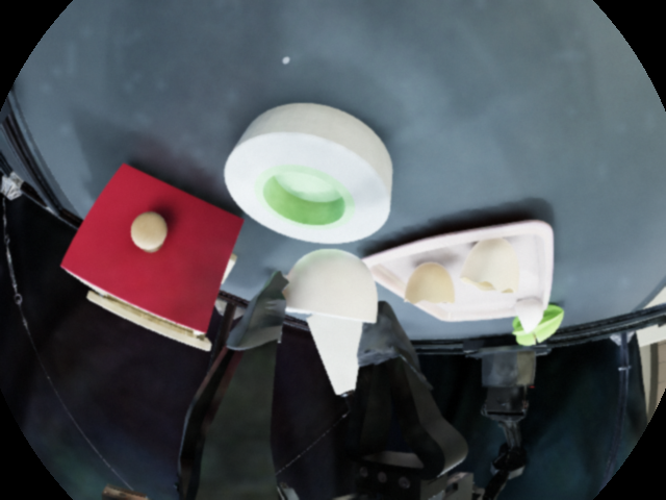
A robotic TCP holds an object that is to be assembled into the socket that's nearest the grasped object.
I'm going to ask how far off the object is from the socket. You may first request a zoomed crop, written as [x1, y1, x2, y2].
[230, 110, 480, 360]
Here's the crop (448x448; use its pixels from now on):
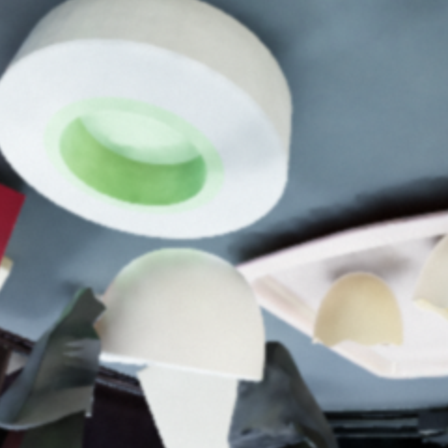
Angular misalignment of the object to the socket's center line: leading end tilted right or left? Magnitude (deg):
left, 3°
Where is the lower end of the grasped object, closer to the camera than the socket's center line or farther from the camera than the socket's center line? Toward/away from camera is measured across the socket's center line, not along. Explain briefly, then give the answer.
Leading end at [192, 254], socket at [131, 164]
Gap along the axis ≈ 23.7 mm
Pushed straight in, it lands at [209, 172]
Its miss has a component of 11.5 px closer to the camera
Scale that way ≈ 2.2 px/mm
Offset = 11.5 / 2.2 = 5.2 mm
So: closer
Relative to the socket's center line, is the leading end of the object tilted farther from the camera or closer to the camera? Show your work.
If it were straight, the object would be seen about 65° from end-on
It's seen about 75° from end-on
Its rear end leans 75 - 65 = 10° farther from the camera, so its leading end points closer to the camera
So: closer
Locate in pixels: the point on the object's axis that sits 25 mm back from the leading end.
[174, 361]
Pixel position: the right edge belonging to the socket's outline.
[205, 183]
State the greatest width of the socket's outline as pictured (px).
152 px
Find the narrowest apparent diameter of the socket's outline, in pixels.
88 px
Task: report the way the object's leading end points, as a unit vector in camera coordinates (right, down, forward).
[0.17, -0.95, 0.27]
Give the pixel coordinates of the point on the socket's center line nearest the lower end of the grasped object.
[107, 241]
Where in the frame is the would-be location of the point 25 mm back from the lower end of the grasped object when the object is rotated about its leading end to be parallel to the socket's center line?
[171, 358]
